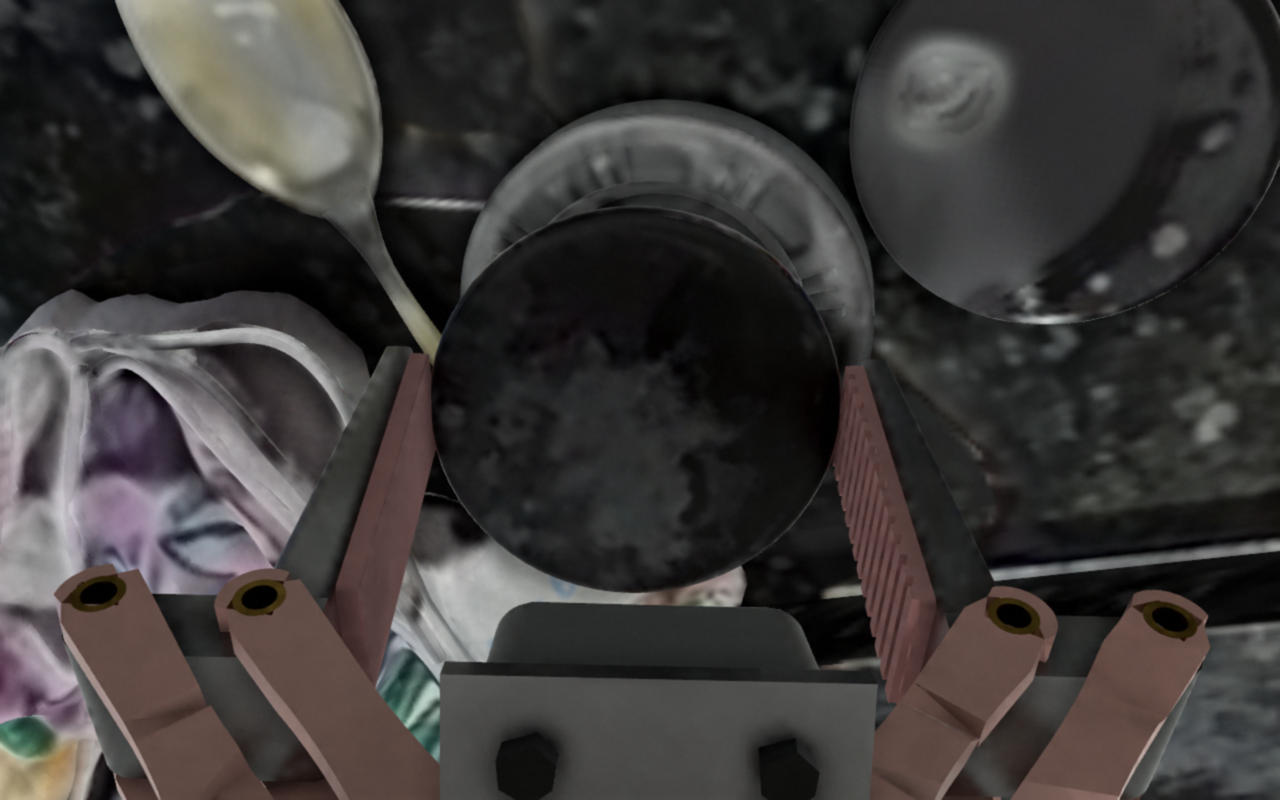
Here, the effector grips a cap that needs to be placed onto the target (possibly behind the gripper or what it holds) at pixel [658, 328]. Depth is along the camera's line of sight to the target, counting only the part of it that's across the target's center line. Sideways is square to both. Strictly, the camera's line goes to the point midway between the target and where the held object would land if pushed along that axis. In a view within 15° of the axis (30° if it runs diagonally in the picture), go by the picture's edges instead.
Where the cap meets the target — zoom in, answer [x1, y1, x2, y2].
[290, 0, 1000, 710]
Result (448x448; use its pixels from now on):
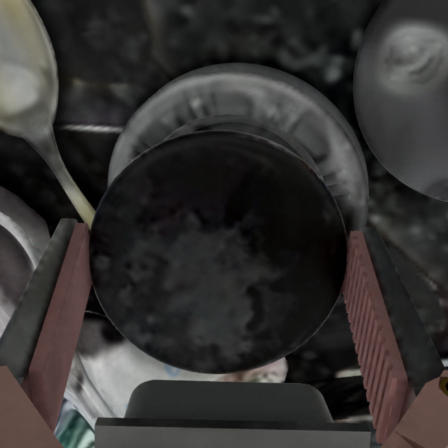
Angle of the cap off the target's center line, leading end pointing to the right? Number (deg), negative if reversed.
-8
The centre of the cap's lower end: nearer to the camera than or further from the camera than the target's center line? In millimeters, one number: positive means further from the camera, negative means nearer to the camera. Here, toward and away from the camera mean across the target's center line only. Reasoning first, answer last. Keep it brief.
Leading end at (218,256), target at (232,207)
Gap along the axis ≈ 18.1 mm
Pushed straight on, it lands at (229,229)
Its miss has a component of 21.1 px further from the camera
Scale that way ≈ 3.07 px/mm
Offset = 21.1 / 3.07 = 6.9 mm
So: 6.9
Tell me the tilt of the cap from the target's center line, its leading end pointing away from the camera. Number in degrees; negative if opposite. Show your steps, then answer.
Leading end at (218,256)
10 mm back along its center line: (218,270)
If it were straight, that would be at (210,273)
The difference has a component of 5.5 px nearer to the camera
At about 3.31 px/mm, that's 5.5 / 3.31 = 1.7 mm
Its tail end leans asin(1.7 / 10) = 10° that way, so its leading end points further from the camera
So: 10
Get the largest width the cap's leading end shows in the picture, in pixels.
256 px
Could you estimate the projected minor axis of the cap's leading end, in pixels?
238 px
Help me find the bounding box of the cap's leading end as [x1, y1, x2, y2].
[89, 129, 345, 368]
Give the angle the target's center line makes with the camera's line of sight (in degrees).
25°
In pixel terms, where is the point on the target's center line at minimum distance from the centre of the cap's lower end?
(220,233)
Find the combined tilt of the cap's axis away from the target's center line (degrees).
13°
